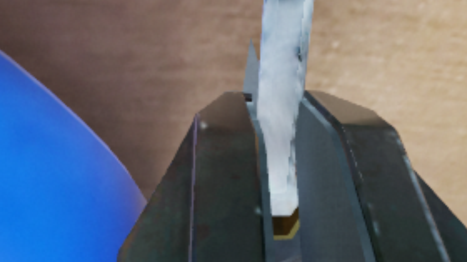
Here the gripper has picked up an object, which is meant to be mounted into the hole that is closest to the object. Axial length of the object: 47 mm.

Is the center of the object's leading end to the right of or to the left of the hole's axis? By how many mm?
right, 1.6 mm
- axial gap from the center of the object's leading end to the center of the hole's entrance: 2.4 mm

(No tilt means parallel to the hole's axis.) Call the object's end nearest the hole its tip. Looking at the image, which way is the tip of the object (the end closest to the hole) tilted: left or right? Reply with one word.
left
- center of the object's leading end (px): [272, 197]

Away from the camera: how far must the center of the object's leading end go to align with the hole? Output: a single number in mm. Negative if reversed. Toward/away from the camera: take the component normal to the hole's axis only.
-0.4
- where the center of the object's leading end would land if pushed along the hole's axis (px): [272, 207]
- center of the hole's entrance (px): [263, 209]

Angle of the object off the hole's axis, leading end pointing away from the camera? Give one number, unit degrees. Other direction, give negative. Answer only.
+1
